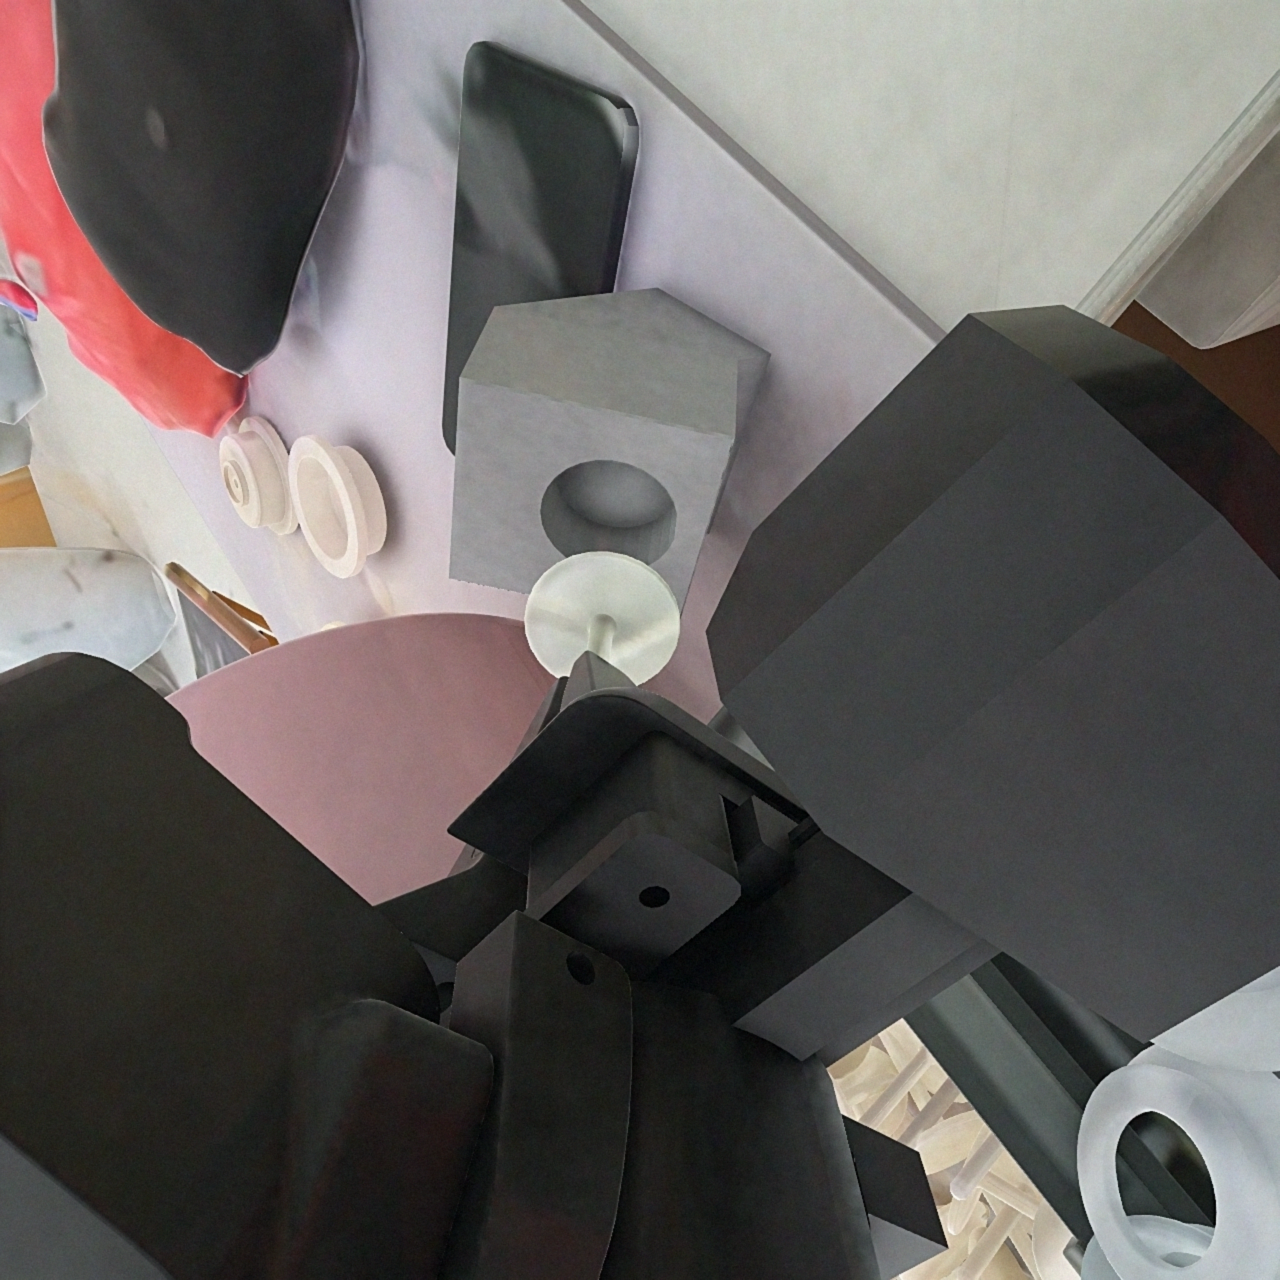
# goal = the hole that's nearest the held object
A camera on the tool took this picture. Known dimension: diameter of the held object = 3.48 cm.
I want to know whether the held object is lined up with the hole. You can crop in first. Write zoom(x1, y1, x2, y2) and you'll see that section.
zoom(450, 410, 810, 770)
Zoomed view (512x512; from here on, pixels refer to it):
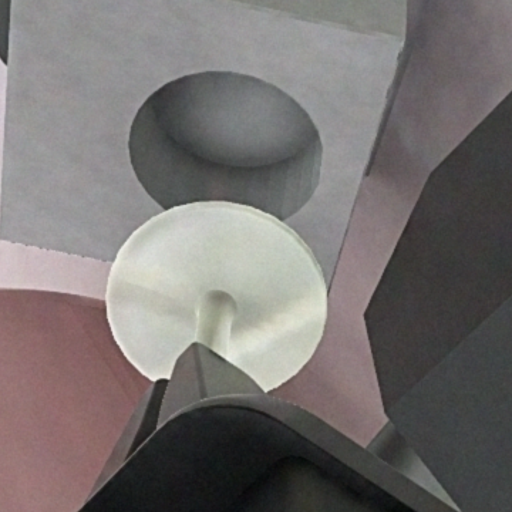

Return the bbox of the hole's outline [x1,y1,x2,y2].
[128, 71, 323, 231]

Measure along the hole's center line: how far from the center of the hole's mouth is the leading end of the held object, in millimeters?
39.4 mm

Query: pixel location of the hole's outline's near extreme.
[241, 73]

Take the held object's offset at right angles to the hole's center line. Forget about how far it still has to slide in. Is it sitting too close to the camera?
Yes

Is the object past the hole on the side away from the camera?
No

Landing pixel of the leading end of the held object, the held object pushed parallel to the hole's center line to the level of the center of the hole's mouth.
[243, 155]

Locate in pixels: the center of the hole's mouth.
[225, 155]

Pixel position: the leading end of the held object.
[217, 301]

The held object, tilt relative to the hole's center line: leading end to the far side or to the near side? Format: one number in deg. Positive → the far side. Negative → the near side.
15.5

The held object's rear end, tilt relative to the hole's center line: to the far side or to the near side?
Near side

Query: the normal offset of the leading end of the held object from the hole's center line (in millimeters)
3.3 mm
